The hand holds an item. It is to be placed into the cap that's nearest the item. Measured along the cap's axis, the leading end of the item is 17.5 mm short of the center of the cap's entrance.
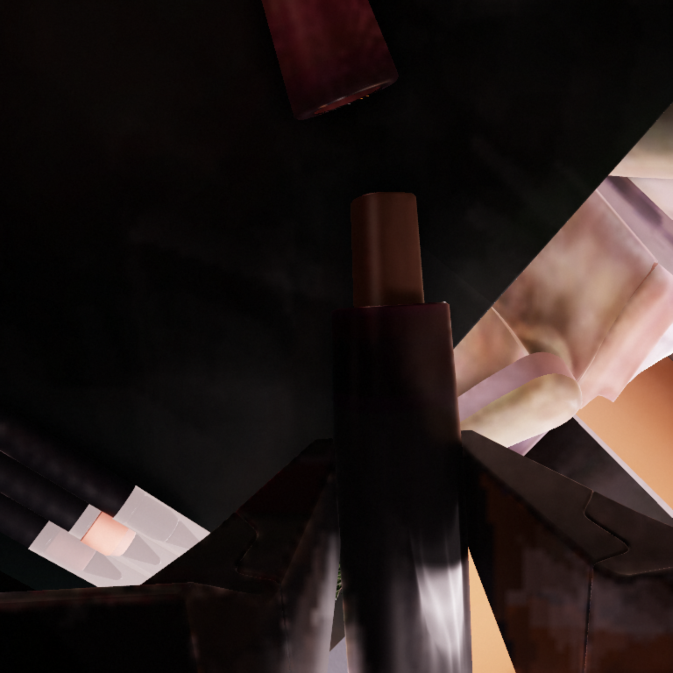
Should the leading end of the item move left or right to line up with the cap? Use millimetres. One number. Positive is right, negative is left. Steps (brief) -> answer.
Leading end at (382, 198), cap at (347, 100)
Gap along the axis ≈ 17.5 mm
Pushed straight in, it lands at (349, 97)
Its miss has a component of 2.8 px right
Scale that way ≈ 5.91 px/mm
Offset = 2.8 / 5.91 = 0.5 mm
=> -0.5

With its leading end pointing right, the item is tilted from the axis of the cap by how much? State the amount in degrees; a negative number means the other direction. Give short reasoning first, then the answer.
Leading end at (382, 198)
50 mm back along its center line: (399, 475)
If it were straight, that would be at (461, 434)
The difference has a component of 67.8 px left
At about 5.2 px/mm, that's 67.8 / 5.2 = 13.0 mm
Its back end leans asin(13.0 / 50) = 15° that way, so its leading end points right
=> 15

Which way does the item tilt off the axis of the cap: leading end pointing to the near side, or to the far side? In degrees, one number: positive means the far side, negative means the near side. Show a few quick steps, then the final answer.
If it were straight, the item would be seen about 95° from end-on
It's seen about 79° from end-on
Its back end leans 95 - 79 = 16° to the near side, so its leading end points to the far side
=> 16
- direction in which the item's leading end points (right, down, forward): [-0.06, -1.00, -0.04]
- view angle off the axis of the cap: 85 degrees
